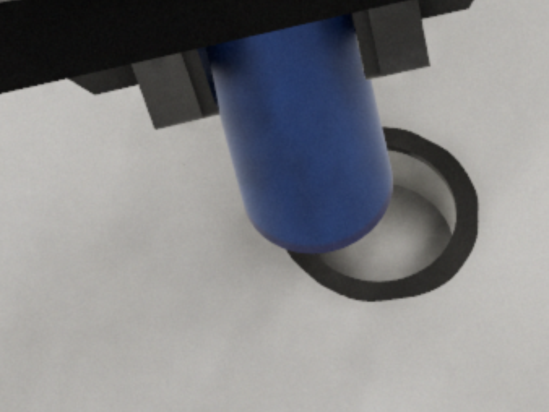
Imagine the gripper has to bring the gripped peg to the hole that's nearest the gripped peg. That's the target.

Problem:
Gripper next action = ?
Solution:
Tilt the gripped peg's tail end 7 degrees to the right, pivoting on its lower end. Move the gripped peg 6.5 mm to the right and 6.2 mm further from the camera. Then slide it straight in.
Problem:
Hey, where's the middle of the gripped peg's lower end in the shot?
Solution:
[318, 188]
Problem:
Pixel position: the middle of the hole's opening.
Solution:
[377, 212]
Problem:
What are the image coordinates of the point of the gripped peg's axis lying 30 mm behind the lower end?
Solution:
[283, 46]
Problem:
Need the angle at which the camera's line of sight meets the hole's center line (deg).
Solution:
30 degrees
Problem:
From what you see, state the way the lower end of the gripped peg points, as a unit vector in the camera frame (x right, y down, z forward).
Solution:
[0.10, 0.52, 0.85]
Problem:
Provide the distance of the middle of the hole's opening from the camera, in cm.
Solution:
67.7 cm
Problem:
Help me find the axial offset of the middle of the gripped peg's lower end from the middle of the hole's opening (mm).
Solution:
15.5 mm
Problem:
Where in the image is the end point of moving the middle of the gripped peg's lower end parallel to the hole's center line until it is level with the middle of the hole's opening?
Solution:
[316, 260]
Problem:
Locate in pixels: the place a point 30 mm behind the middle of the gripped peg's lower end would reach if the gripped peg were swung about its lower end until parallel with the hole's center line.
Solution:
[321, 41]
